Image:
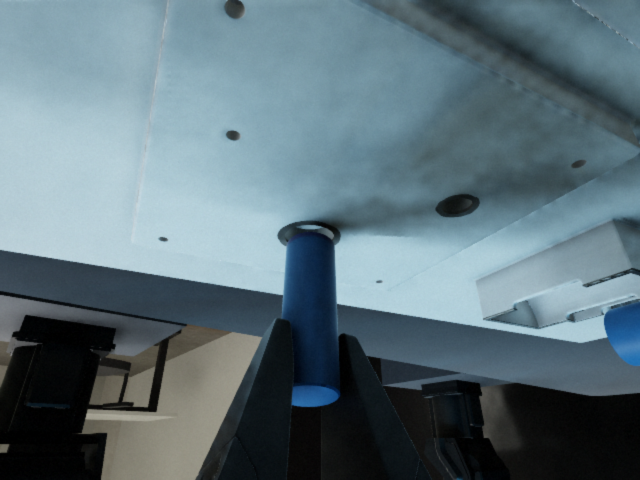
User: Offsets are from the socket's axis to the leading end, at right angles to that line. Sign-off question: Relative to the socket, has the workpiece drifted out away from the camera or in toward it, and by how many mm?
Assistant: In toward the camera, 2.8 mm
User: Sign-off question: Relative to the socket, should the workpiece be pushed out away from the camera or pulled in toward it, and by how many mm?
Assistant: Out away from the camera, 2.8 mm
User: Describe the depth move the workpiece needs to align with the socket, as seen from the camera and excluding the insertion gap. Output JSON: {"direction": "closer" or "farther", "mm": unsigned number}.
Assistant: {"direction": "farther", "mm": 2.8}
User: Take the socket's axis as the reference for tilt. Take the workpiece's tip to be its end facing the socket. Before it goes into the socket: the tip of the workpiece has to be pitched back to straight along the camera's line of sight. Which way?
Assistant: Toward the lens
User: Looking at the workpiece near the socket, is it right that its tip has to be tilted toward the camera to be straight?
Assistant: Yes
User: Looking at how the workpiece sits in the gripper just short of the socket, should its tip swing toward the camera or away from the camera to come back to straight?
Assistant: Its tip should swing 13° toward the camera.
